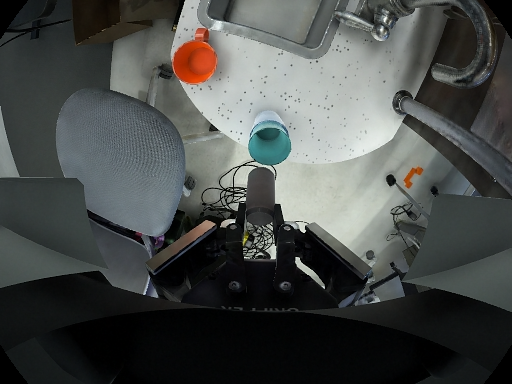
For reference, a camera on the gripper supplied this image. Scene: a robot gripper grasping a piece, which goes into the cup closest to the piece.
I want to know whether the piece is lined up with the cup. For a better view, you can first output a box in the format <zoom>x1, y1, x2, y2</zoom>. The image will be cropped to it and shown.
<zoom>220, 90, 370, 240</zoom>
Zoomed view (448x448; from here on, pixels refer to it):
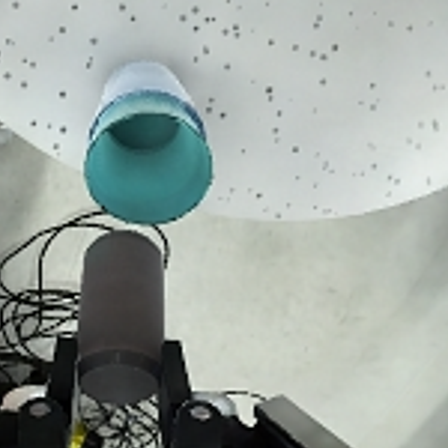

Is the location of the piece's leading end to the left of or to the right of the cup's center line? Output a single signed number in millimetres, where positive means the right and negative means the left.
-10.4

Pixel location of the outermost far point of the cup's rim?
[150, 224]

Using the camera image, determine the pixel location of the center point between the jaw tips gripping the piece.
[119, 359]

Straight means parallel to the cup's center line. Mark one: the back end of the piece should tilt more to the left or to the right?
right

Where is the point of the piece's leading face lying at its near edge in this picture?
[121, 228]

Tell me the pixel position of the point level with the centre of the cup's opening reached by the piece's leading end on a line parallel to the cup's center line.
[123, 215]

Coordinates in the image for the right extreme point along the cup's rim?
[209, 169]

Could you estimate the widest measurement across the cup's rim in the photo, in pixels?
122

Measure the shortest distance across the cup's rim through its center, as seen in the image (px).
108

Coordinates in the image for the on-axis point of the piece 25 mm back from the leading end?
[121, 309]

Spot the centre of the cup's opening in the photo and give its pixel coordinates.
[148, 171]

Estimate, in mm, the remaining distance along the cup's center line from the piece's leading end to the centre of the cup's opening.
Unclear from this far: about 10 to 34 mm. A closer look would help.

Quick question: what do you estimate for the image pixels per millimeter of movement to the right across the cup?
2.7

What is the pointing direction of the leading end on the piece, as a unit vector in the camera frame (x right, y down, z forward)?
[0.05, -0.78, 0.63]

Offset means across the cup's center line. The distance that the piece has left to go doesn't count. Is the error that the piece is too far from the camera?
Yes

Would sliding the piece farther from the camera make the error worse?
Yes

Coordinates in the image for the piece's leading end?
[123, 253]

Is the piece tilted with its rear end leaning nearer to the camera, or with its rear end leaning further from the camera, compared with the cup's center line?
Further

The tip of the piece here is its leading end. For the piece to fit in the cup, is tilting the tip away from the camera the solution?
Yes
